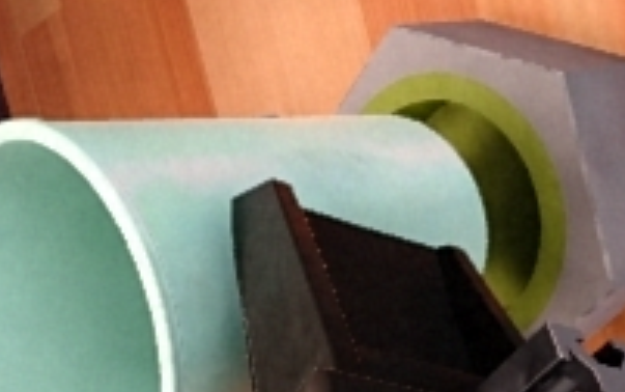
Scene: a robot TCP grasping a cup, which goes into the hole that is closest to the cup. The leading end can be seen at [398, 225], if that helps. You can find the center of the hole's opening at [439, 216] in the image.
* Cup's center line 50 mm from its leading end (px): [156, 294]
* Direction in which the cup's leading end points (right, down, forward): [0.67, -0.20, 0.72]
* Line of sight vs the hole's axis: 39°
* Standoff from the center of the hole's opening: 14.2 mm
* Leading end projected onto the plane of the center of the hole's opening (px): [448, 210]
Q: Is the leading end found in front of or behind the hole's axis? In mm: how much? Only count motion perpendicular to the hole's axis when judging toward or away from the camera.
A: In front, 2.4 mm
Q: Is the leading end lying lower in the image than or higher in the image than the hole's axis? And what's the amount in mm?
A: Higher, 0.5 mm
